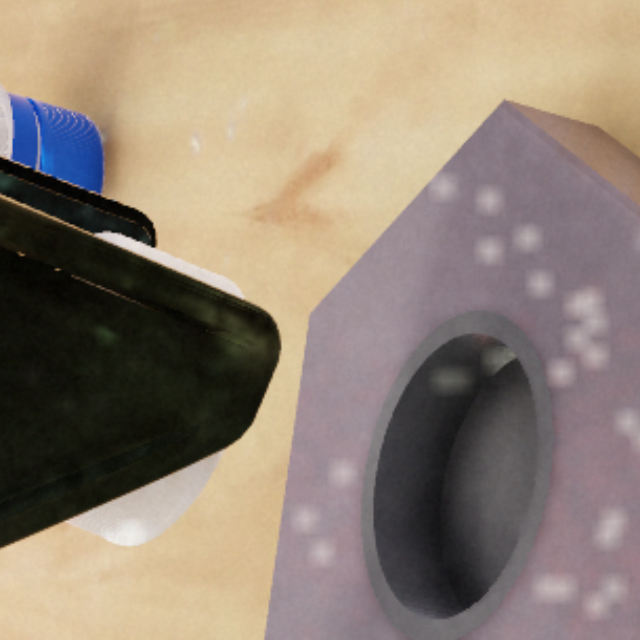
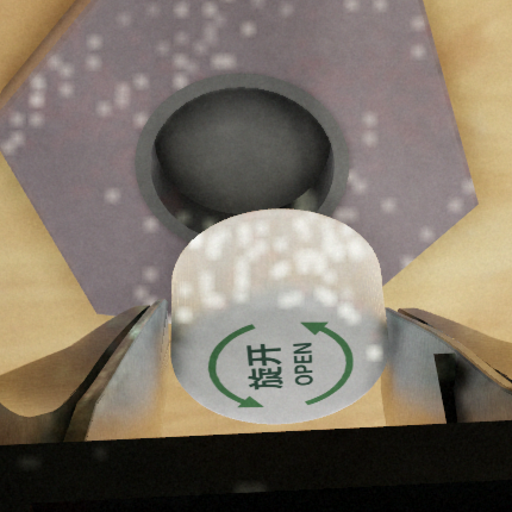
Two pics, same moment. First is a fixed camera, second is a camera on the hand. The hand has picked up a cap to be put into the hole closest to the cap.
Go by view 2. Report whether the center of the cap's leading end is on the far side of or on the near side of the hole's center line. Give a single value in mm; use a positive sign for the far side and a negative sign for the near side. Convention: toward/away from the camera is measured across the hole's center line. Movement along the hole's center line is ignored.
-0.7
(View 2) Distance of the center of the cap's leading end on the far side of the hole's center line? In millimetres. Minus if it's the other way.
-0.7
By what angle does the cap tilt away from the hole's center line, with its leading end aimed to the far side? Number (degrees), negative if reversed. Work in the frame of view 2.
-9
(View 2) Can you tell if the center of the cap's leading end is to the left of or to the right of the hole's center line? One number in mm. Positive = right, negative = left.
5.2
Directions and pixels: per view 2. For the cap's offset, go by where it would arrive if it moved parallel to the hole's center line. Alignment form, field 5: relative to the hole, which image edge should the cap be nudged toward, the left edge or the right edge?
Left edge
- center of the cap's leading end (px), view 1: (169, 409)
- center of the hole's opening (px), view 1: (451, 474)
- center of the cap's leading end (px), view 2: (277, 283)
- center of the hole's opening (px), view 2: (242, 169)
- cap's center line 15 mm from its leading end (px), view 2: (281, 365)
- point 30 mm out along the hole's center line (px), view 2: (241, 277)
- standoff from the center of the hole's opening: 32.4 mm
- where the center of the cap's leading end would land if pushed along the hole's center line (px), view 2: (273, 165)
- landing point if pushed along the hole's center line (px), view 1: (427, 466)
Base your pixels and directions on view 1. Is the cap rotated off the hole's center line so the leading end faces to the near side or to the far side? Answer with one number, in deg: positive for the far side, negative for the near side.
1
